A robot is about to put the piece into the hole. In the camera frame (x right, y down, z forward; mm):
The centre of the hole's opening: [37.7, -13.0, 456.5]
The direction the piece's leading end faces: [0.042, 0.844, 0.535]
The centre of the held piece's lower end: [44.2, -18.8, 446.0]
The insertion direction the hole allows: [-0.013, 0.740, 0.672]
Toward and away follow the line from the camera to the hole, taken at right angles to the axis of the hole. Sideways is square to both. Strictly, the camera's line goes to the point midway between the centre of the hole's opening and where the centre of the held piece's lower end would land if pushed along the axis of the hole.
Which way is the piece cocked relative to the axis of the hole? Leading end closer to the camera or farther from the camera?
closer
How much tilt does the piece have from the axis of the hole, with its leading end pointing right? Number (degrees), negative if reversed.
+4
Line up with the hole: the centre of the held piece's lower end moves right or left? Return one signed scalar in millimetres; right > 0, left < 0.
-6.8
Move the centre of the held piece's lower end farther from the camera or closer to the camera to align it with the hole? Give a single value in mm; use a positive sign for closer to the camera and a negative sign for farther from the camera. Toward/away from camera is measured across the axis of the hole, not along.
-3.1
